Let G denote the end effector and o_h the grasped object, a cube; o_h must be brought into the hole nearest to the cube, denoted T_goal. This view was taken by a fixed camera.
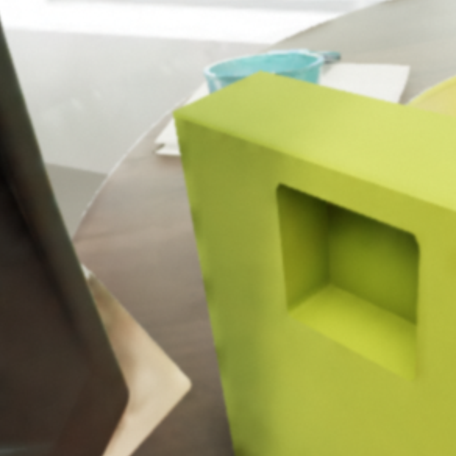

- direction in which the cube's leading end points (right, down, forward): [0.70, -0.69, 0.19]
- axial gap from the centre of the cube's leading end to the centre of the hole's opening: 3.62 cm
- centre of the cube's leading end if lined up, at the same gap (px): (188, 395)
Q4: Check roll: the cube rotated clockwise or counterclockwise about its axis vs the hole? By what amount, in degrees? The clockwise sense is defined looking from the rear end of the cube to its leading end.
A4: counterclockwise, 6 degrees
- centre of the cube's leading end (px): (103, 294)
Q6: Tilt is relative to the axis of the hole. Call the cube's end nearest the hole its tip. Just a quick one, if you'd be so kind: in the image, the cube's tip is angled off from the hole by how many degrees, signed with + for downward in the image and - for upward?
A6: -12°
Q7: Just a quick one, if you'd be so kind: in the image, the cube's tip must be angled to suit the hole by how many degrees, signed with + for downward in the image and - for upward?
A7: +12°
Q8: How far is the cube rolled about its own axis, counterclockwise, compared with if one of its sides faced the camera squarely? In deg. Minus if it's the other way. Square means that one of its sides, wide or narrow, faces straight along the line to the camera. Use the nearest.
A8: -34
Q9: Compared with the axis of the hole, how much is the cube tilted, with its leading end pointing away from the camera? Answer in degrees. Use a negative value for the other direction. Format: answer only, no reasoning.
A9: -19
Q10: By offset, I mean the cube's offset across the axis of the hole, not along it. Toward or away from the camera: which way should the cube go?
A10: Toward the camera
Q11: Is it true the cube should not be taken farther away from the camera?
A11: Yes
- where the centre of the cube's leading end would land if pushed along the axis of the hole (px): (263, 199)
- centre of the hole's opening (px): (344, 281)
